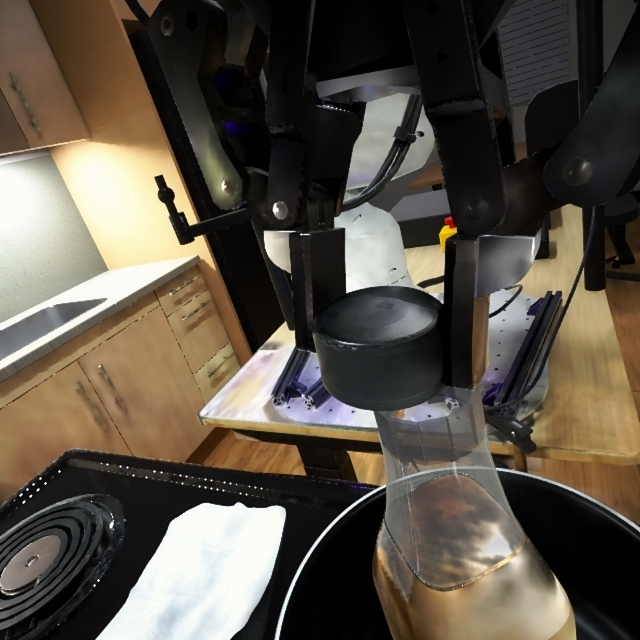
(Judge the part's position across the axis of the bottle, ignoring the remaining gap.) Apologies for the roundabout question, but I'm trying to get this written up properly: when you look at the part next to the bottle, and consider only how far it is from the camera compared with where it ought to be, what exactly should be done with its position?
Move it farther from the camera
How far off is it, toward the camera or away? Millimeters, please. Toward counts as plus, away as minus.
+6 mm
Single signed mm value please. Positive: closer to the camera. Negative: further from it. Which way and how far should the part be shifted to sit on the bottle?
-6
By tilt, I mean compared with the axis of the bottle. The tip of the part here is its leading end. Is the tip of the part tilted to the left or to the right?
The tip is tilted to the left.
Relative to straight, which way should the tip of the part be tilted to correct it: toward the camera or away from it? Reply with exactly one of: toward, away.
toward
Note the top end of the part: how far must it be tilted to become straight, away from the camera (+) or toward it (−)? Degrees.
2°
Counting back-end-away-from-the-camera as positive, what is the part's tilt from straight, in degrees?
-2 degrees
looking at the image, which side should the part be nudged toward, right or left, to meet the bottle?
right
